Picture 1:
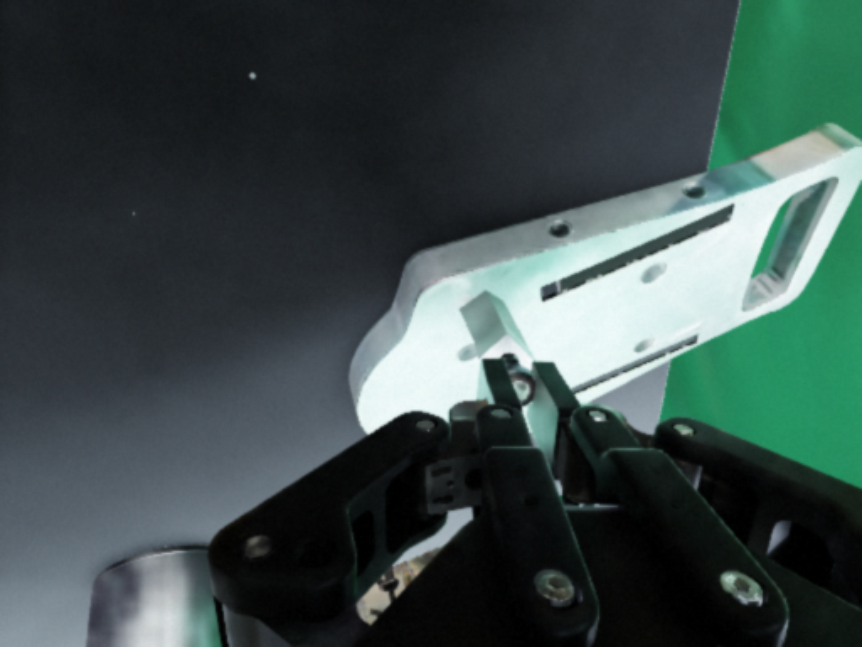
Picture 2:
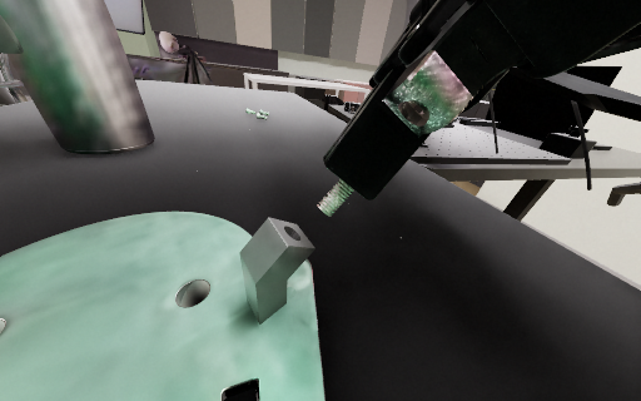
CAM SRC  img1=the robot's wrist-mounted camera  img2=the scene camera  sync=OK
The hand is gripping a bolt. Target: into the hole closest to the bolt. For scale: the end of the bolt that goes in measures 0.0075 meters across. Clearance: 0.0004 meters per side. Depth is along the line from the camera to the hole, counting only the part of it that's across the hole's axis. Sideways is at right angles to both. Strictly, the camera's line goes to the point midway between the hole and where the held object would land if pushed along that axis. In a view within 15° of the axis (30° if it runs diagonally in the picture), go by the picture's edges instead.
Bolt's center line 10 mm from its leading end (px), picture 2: [340, 192]
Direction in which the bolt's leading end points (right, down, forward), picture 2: [-0.65, 0.74, 0.15]
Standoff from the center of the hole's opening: 14.7 mm
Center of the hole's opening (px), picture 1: [509, 362]
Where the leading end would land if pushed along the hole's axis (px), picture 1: [504, 352]

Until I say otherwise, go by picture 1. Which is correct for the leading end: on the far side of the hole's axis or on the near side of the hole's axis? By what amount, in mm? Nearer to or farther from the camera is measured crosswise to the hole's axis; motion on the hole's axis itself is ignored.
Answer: 4.7 mm to the near side

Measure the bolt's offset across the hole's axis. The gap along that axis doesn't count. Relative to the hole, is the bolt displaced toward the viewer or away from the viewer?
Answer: Toward the viewer
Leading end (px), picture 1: [509, 365]
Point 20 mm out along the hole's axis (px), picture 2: [325, 195]
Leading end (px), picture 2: [324, 210]
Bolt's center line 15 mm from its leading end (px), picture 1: [515, 380]
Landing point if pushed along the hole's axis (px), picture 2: [301, 237]
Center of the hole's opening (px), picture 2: [292, 233]
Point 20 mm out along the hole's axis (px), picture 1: [516, 382]

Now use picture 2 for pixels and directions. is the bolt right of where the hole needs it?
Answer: yes

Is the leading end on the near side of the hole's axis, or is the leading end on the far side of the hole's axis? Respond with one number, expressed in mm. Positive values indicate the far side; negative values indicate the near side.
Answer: +3.1

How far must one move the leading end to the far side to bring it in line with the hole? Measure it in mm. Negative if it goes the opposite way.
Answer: -3.1
